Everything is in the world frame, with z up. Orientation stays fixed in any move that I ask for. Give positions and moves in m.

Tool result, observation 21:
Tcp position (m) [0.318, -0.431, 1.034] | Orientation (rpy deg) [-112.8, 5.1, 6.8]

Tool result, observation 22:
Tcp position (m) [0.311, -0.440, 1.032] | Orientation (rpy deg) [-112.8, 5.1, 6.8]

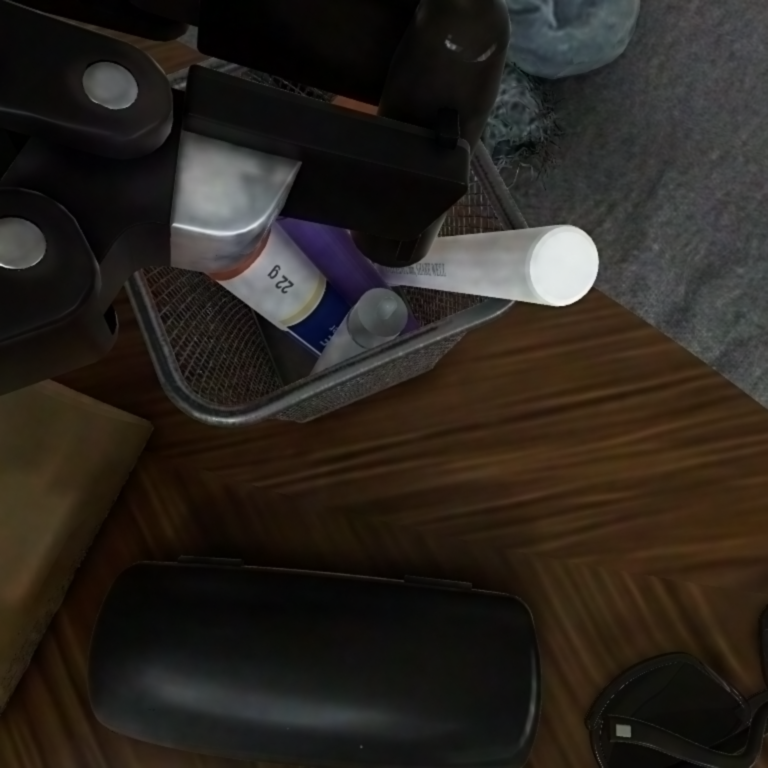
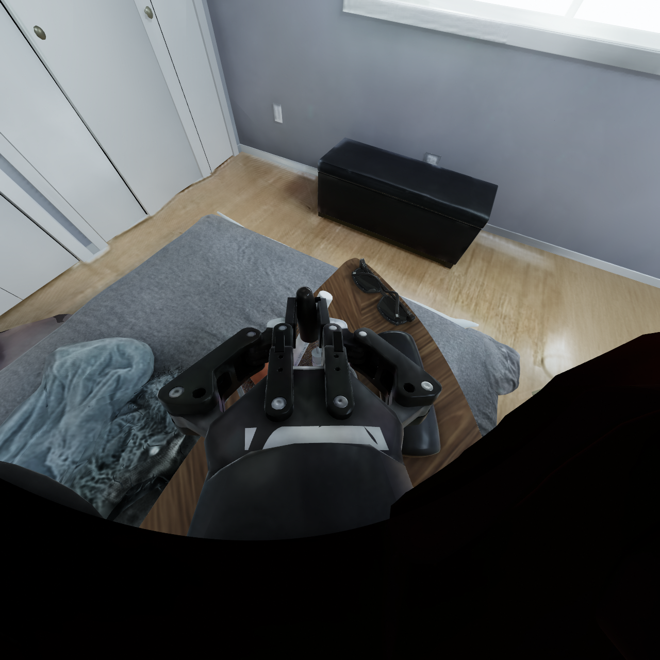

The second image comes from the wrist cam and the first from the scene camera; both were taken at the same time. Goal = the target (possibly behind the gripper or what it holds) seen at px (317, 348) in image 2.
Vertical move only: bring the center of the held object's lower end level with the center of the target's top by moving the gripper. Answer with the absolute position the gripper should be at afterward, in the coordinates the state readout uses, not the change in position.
[0.311, -0.440, 1.006]
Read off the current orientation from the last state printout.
[-112.8, 5.1, 6.8]
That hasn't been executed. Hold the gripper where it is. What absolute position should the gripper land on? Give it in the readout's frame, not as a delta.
[0.311, -0.440, 1.032]
